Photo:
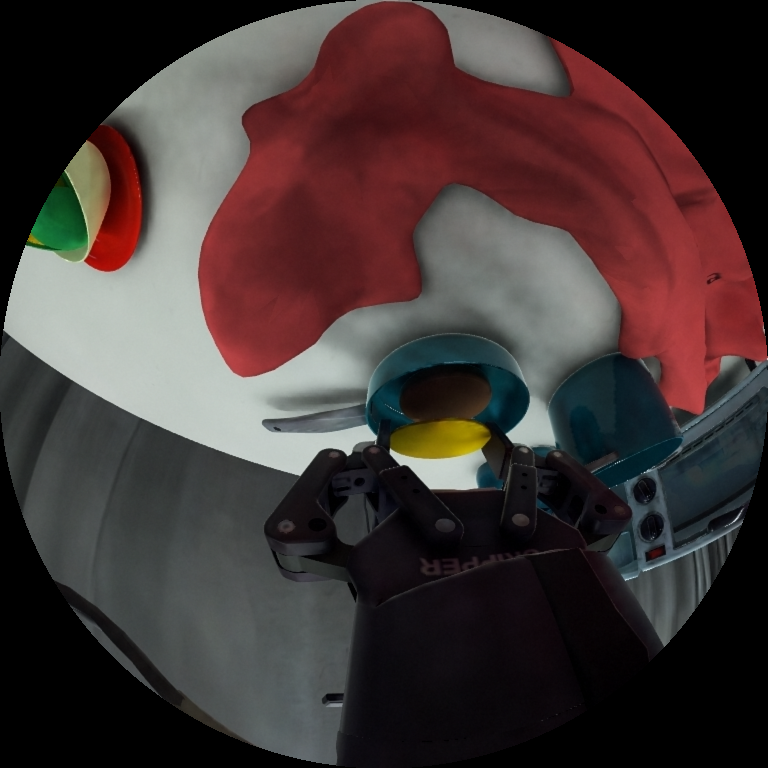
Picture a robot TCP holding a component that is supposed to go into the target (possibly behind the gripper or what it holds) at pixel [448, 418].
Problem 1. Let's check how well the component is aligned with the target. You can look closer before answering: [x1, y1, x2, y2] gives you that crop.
[270, 200, 630, 560]
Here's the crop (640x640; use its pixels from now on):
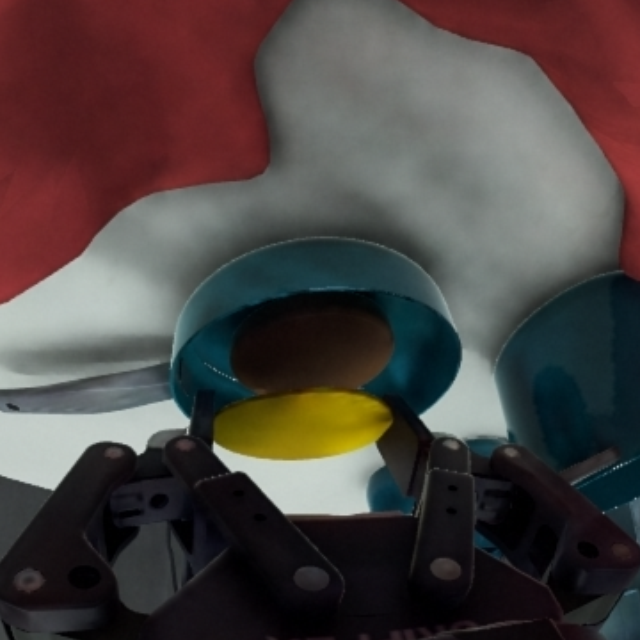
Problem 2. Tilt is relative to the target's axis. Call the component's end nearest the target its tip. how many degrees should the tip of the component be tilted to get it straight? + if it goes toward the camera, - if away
-4°
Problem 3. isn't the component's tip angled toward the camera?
yes
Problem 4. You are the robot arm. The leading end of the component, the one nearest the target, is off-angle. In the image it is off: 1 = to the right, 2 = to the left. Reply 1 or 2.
1
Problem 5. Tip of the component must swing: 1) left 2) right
1
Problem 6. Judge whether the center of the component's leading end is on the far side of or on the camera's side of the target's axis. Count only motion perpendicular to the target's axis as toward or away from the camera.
Camera's side
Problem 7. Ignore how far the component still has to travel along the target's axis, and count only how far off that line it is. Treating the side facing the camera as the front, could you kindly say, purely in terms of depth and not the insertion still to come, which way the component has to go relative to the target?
Toward the back
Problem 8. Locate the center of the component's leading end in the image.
(300, 426)
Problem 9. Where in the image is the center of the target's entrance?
(317, 388)
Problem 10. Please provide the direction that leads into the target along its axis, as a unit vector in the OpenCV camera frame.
[0.04, -0.79, 0.62]
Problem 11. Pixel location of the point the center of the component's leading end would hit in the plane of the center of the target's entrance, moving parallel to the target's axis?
(296, 384)
